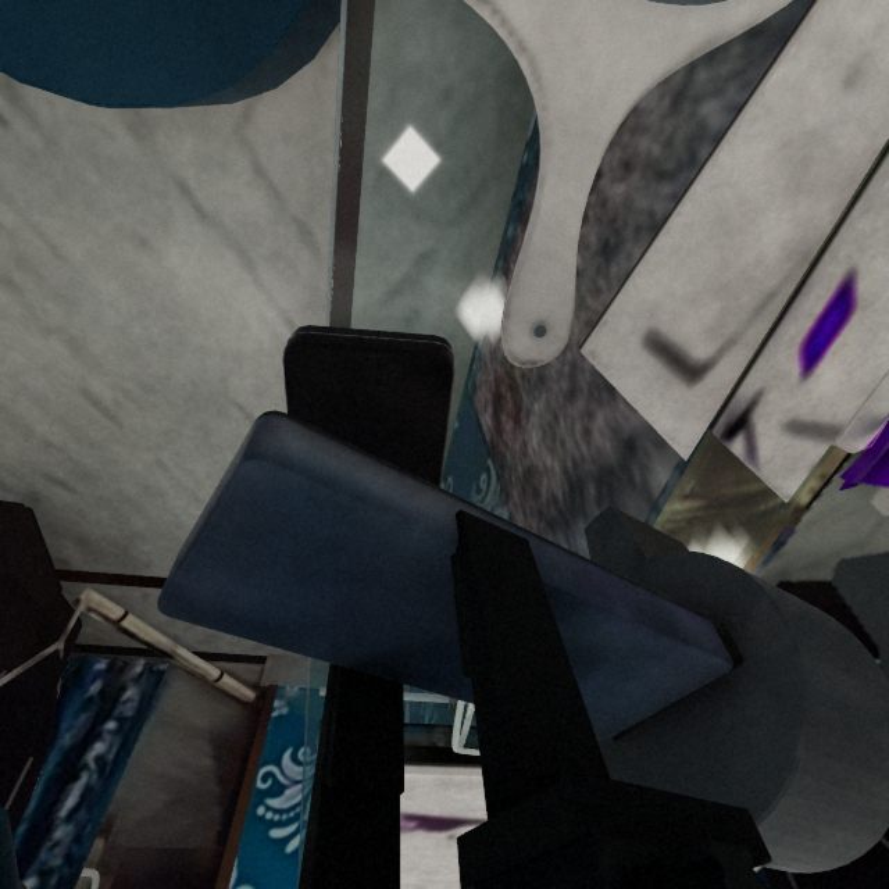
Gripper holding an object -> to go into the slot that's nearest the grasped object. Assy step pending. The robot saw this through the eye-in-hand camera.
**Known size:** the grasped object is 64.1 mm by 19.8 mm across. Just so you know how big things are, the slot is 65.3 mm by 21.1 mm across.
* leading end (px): (656, 682)
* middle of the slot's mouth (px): (663, 678)
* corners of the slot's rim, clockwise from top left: (598, 692), (716, 609), (745, 661), (613, 743)
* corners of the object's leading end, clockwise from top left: (592, 692), (709, 619), (737, 669), (607, 741)
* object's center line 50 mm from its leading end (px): (561, 647)
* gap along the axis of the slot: 4.7 mm
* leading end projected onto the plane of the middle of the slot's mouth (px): (665, 685)
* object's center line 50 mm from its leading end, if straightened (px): (555, 644)
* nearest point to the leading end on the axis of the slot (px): (654, 675)

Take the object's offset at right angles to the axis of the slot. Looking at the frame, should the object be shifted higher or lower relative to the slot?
Higher

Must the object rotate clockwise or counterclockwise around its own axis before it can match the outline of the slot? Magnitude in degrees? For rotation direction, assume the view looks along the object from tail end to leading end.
counterclockwise, 0.9°

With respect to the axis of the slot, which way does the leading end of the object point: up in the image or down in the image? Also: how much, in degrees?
down, 0.1°

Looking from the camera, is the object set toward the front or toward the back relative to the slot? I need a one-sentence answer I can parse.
It is set toward the front.

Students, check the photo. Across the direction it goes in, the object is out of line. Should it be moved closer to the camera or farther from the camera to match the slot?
Farther

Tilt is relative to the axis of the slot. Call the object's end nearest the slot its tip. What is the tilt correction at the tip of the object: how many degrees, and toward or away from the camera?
3.6° toward the camera

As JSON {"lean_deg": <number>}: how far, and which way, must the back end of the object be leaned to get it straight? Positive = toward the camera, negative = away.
{"lean_deg": -3.6}
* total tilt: 3.6°
